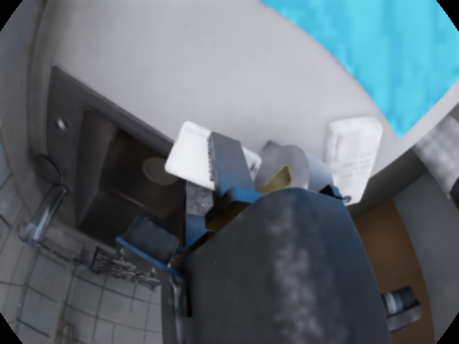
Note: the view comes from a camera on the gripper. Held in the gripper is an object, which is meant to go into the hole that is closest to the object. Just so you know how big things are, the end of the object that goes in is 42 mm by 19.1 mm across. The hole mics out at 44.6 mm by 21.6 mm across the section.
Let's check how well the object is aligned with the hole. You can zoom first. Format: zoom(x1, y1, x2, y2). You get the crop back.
zoom(100, 80, 310, 290)
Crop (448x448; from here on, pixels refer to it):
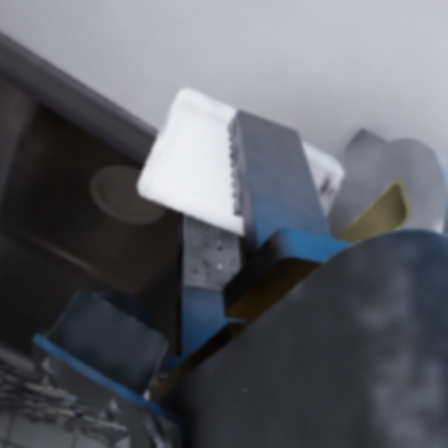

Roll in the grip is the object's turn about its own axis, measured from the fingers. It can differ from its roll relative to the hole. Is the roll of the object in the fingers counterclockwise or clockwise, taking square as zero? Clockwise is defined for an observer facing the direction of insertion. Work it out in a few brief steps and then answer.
Across its leading end, its midline runs from (294, 246) to (342, 165)
Square in the fingers, that would run from (292, 233) to (346, 176)
So it's rolled about 25° counterclockwise
=> Counterclockwise

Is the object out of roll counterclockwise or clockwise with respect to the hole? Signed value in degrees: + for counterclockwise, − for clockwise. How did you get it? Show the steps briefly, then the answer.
Across its leading end, its midline runs from (294, 246) to (342, 165)
Matched to the hole, that would run from (292, 233) to (347, 176)
So it's rolled about 26° counterclockwise
=> 26

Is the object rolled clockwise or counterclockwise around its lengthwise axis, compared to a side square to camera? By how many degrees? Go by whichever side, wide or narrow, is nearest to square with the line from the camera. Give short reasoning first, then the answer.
Across its leading end, its midline runs from (294, 246) to (342, 165)
Square to the camera, that would run from (298, 251) to (337, 163)
So it's rolled about 15° clockwise
=> 15° clockwise
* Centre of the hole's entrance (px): (369, 229)
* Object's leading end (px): (318, 207)
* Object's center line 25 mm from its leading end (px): (264, 183)
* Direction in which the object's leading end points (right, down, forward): [0.87, 0.38, 0.32]
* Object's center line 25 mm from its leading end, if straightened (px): (263, 184)
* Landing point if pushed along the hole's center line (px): (366, 227)
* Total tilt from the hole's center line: 1°
